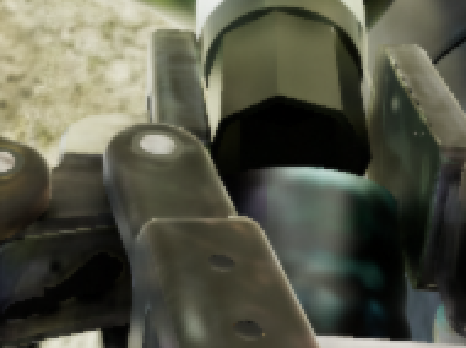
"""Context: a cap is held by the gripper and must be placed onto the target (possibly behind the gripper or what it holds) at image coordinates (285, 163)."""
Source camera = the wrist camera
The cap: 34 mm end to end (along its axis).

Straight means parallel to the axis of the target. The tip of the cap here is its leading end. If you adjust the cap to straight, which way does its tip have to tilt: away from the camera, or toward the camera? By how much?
Away from the camera, 27 degrees
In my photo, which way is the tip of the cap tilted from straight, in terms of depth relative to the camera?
Toward the camera
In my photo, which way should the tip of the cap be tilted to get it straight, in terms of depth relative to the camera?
Away from the camera
